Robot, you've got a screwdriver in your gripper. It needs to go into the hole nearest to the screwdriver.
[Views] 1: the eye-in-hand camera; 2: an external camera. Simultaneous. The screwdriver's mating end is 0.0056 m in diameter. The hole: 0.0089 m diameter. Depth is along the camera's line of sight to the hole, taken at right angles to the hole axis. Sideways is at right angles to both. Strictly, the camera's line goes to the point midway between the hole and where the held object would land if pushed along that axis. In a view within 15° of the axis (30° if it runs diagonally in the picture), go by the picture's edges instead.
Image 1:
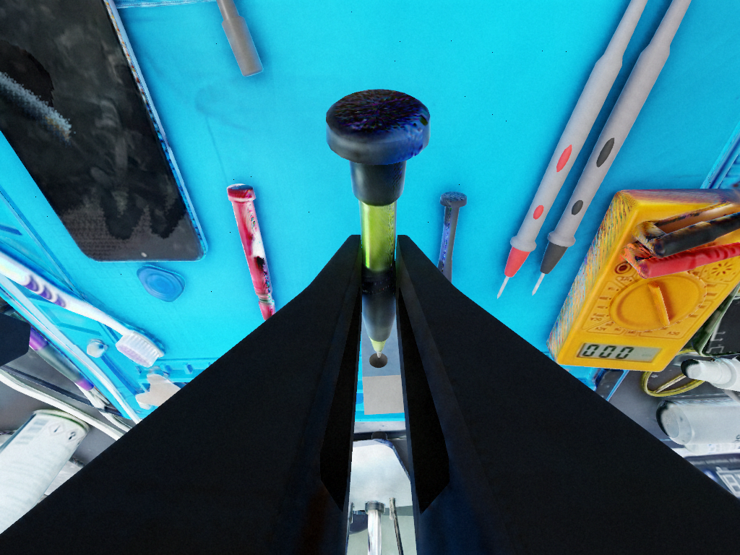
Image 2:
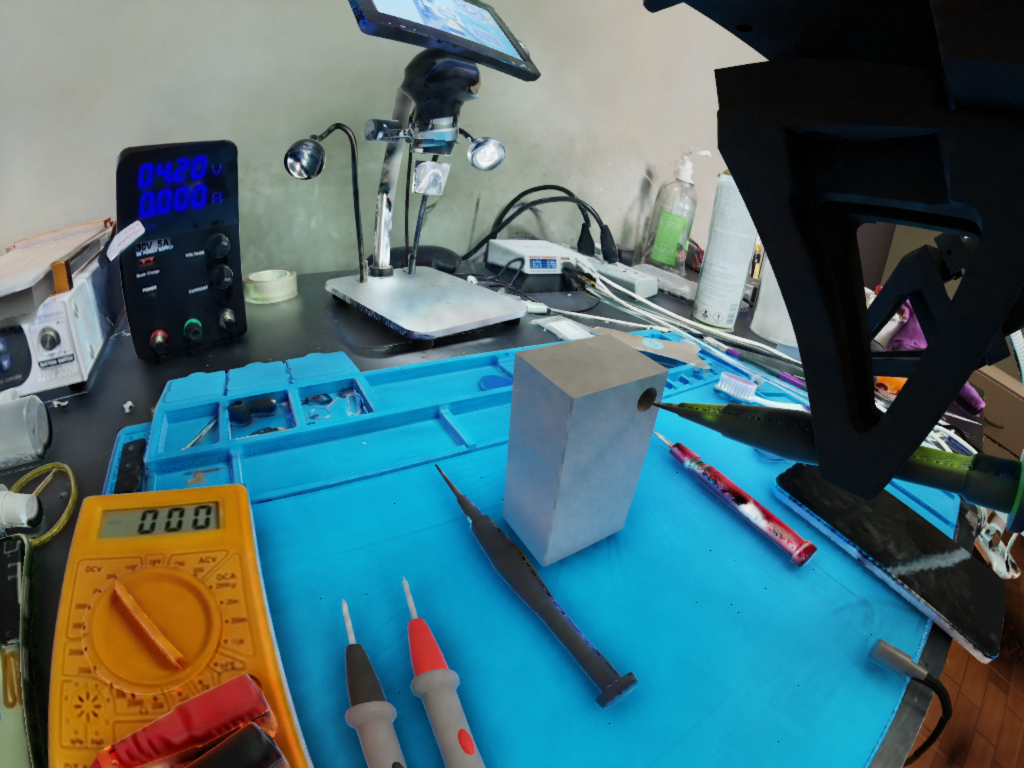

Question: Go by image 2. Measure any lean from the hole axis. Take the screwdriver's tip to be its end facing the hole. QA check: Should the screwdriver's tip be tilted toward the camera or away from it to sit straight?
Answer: The tip should be tilted 11° toward the camera.

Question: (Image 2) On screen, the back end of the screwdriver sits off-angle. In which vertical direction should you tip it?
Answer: Down

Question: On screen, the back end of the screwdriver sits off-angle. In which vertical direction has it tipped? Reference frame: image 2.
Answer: Up
